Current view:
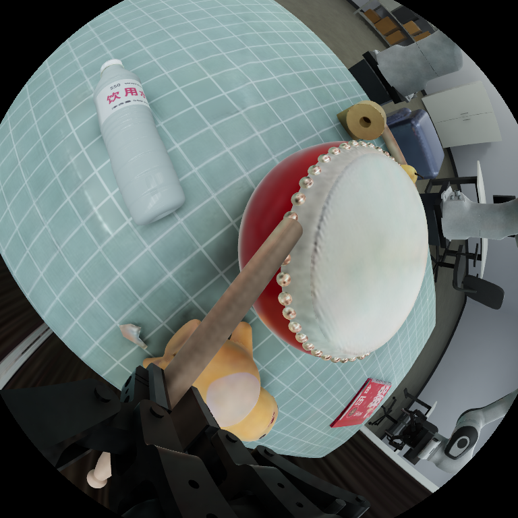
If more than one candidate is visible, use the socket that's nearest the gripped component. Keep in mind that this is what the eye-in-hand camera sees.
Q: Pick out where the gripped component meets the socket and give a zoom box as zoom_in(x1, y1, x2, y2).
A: zoom_in(210, 70, 470, 330)
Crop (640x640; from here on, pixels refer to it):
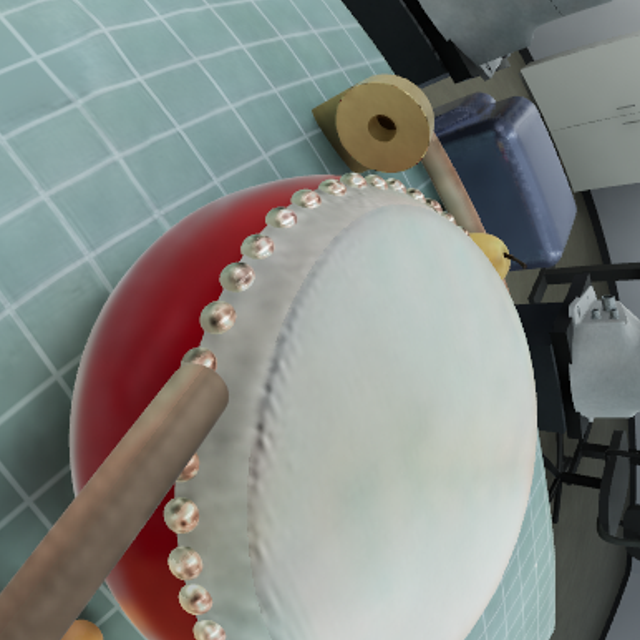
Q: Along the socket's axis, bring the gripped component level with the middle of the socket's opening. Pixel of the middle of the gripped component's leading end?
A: [381, 135]
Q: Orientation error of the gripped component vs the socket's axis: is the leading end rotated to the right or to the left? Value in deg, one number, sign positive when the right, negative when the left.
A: 1.4
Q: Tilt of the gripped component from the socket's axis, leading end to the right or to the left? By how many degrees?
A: right, 1.4°
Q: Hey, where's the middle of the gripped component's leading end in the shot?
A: [208, 379]
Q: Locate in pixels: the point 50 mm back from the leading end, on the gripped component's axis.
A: [88, 539]
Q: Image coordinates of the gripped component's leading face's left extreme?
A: [186, 368]
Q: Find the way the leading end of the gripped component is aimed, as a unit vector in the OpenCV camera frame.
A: [0.57, -0.74, 0.36]
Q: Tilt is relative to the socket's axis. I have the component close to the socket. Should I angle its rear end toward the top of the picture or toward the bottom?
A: Top
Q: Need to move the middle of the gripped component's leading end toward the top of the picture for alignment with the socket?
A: yes
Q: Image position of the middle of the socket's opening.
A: [381, 128]
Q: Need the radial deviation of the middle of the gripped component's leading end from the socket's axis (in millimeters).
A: 5 mm
